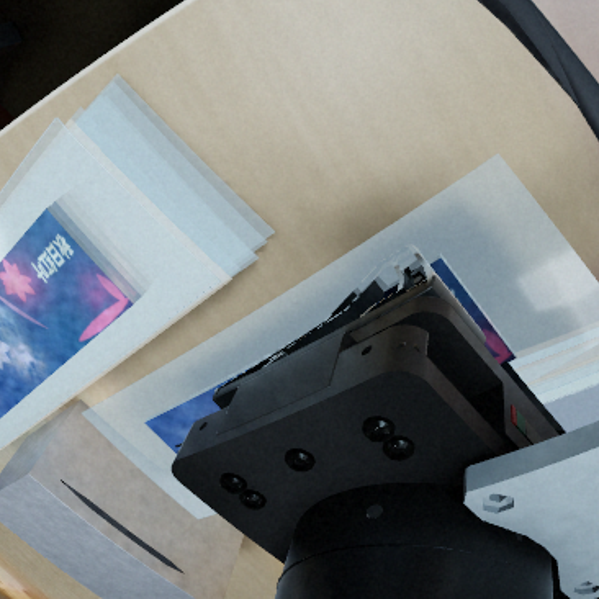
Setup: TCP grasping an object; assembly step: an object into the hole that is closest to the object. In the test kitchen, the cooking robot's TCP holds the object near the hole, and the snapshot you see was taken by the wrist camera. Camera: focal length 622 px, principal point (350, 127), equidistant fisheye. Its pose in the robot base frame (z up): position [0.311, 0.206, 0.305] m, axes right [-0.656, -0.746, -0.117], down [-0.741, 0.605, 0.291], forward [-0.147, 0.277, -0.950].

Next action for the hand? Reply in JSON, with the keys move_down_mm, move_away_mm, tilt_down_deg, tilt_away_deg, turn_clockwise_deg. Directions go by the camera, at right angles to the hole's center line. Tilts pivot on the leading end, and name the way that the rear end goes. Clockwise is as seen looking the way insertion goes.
{"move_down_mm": 22.2, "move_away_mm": -3.3, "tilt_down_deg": -3, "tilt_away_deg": -2, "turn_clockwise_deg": 0}

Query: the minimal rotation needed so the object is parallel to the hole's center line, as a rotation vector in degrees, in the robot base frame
[-1, 0, 4]

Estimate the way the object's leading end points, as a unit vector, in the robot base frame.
[0.07, 1.00, 0.01]

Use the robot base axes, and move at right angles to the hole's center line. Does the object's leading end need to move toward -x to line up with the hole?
yes

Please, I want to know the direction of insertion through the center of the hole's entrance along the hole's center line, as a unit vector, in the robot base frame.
[0.00, 1.00, 0.00]
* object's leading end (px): (140, 470)
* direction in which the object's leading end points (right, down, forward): [-0.79, 0.56, 0.26]
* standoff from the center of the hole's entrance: 29 mm
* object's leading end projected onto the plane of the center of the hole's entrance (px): (106, 487)
